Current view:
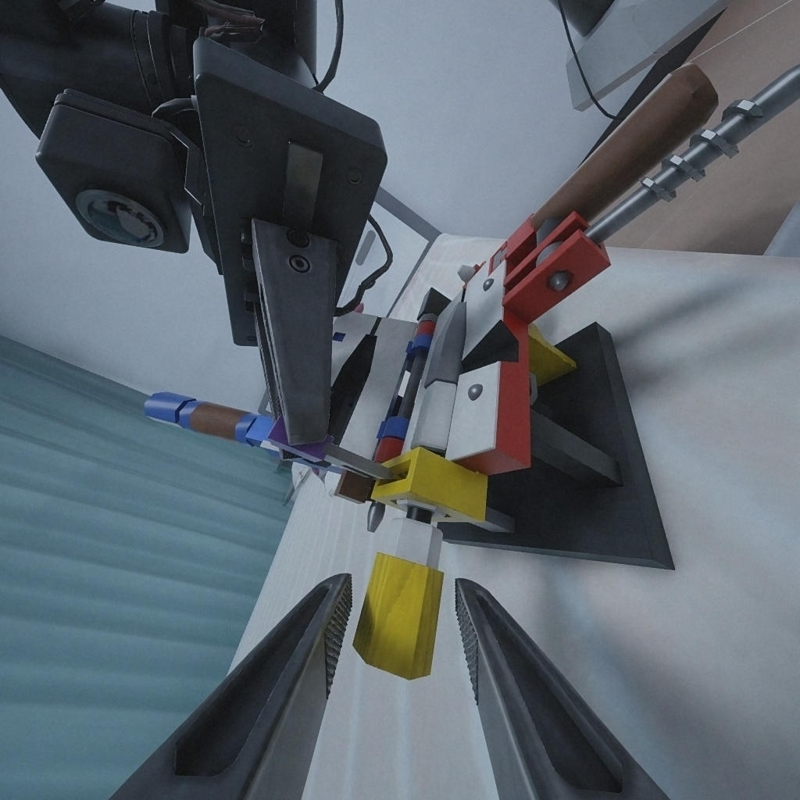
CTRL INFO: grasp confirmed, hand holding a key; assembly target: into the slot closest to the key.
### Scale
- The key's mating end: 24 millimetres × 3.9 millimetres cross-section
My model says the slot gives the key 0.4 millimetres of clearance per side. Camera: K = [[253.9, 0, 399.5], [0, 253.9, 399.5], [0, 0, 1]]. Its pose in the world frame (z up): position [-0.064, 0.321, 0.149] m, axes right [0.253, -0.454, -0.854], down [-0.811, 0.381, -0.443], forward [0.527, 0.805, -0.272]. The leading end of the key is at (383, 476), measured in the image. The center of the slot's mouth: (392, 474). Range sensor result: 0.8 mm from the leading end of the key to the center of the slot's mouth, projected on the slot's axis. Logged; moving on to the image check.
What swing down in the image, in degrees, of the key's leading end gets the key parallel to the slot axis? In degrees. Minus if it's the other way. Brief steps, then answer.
Leading end at (383, 476)
30 mm back along its center line: (309, 445)
If it were straight, that would be at (309, 445)
The difference has a component of 0.5 px up in the image
At about 2.95 px/mm, that's 0.5 / 2.95 = 0.2 mm
Its rear end leans asin(0.2 / 30) = 0° that way
Answer: 0

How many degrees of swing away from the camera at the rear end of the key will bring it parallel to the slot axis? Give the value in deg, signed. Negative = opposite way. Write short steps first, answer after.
If it were straight, the key would be seen about 71° from end-on
It's seen about 71° from end-on
Its rear end leans 71 - 71 = 0°
Answer: 0

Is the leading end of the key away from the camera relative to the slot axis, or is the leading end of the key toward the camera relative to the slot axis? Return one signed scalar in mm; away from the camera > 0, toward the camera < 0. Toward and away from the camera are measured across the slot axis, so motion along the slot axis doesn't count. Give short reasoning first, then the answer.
Leading end at (383, 476), slot at (392, 474)
Gap along the axis ≈ 0.8 mm
Pushed straight in, it lands at (384, 476)
Its miss has a component of 6.2 px away from the camera
Scale that way ≈ 0.93 px/mm
Offset = 6.2 / 0.93 = 6.7 mm
Answer: 6.7

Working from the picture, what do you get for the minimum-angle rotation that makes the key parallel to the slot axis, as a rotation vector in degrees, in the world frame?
[0, 0, 0]

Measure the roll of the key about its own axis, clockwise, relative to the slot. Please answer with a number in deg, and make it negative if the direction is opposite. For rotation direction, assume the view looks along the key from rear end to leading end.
10

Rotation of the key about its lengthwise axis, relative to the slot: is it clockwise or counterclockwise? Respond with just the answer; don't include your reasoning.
Clockwise

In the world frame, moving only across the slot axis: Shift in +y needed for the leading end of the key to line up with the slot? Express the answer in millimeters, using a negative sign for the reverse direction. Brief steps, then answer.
Move down in the image ≈ -2.1 mm, along [-0.96, 0.28, 0.00]
Move away from the camera ≈ -6.6 mm, along [0.28, 0.96, 0.00]
y: -2.1 × 0.28 + -6.6 × 0.96 = -6.9 mm
Answer: -6.9

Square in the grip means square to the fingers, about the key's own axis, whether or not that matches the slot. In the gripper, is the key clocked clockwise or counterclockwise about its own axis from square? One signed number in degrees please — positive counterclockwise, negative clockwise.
-9

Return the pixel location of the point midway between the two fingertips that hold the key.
(301, 448)

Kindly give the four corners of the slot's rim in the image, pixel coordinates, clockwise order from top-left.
(381, 470), (411, 459), (406, 477), (377, 486)

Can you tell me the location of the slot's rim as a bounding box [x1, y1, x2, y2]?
[377, 459, 411, 486]

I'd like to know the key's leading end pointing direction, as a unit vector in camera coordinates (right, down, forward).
[0.85, 0.45, 0.27]

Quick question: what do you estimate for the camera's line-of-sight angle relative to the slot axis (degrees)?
69°

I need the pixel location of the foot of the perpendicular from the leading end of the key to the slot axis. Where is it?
(390, 473)

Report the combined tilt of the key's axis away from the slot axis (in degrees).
0°
